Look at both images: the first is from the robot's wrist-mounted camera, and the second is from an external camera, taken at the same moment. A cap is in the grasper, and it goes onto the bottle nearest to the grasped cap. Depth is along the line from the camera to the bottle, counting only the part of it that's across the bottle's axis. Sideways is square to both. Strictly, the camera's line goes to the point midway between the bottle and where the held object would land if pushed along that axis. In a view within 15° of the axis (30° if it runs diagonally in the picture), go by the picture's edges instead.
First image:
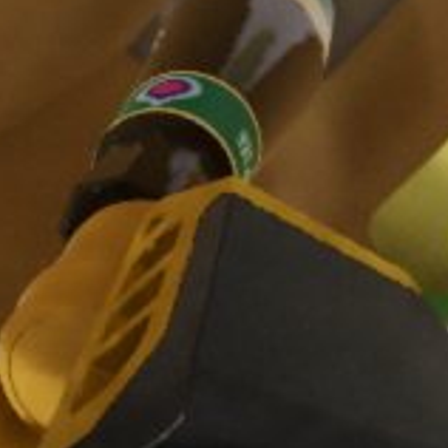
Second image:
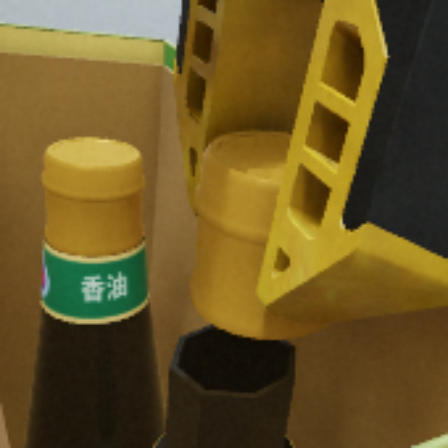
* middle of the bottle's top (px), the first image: (124, 240)
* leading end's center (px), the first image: (153, 282)
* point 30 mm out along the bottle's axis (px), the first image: (70, 316)
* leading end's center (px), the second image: (267, 294)
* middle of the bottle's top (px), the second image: (236, 356)
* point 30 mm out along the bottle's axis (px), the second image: (248, 236)
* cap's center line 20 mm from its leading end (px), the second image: (277, 216)
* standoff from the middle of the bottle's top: 11.8 mm
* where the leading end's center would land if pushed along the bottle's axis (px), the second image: (262, 337)
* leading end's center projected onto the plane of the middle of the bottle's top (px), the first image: (169, 253)

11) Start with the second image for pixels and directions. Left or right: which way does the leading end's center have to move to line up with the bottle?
left

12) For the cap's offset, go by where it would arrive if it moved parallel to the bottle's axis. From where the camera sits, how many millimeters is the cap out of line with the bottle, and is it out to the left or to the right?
5.3 mm, to the right

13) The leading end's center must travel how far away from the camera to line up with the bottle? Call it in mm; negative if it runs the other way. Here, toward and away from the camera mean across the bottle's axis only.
-7.8

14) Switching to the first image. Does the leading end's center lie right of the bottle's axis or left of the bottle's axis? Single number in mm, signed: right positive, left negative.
9.0
